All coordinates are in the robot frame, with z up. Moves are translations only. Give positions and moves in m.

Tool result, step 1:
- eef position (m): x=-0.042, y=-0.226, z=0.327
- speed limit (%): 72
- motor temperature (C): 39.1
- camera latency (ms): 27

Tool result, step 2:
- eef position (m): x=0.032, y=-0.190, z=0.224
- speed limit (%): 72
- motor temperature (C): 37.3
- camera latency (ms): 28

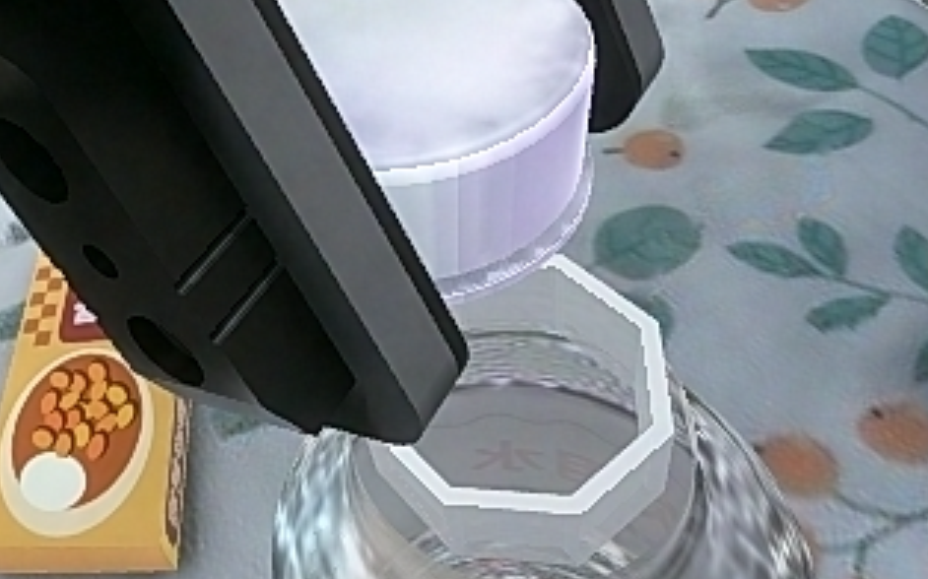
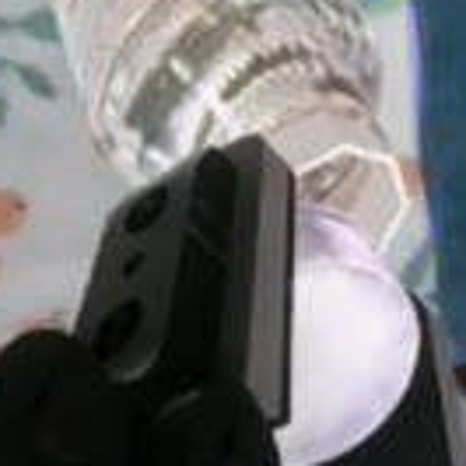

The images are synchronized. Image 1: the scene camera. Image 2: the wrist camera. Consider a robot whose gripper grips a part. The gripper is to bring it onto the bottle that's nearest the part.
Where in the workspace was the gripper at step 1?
x=-0.042, y=-0.226, z=0.327

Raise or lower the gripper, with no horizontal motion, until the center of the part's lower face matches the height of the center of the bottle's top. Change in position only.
x=0.000, y=0.000, z=-0.012
